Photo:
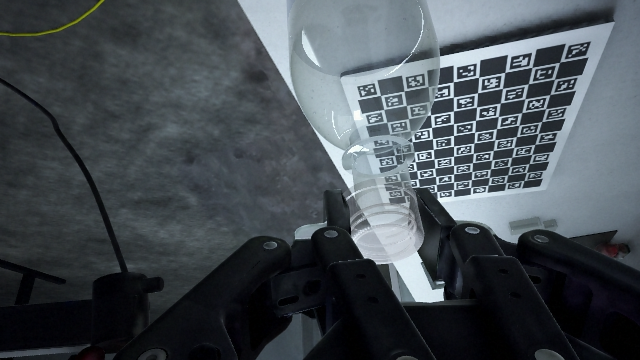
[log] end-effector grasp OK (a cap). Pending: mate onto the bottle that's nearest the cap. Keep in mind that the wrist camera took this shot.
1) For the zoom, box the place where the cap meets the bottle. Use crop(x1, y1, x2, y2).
crop(270, 80, 470, 280)
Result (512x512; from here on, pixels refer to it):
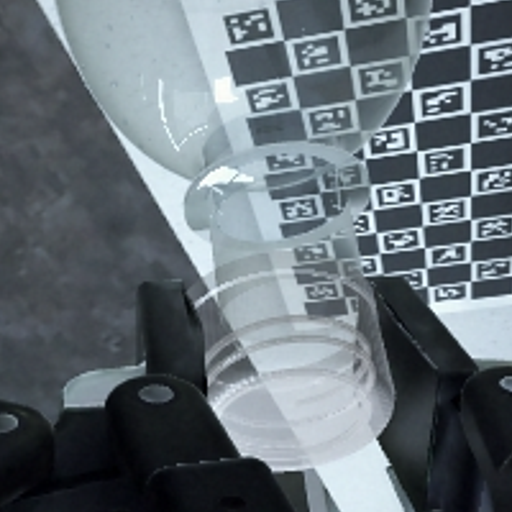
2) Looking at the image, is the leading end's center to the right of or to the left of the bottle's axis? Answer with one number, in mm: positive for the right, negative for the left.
-3
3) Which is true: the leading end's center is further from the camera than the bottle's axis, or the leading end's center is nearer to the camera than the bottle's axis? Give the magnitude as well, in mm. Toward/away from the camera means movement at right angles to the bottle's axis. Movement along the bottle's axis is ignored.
2 mm nearer
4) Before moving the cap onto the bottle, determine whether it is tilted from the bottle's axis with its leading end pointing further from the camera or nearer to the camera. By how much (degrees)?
11° further
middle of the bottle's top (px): [278, 211]
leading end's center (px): [274, 315]
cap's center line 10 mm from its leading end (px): [282, 368]
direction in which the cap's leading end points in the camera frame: [-0.04, -0.76, 0.65]
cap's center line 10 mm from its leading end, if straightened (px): [282, 374]
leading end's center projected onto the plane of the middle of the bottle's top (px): [258, 207]
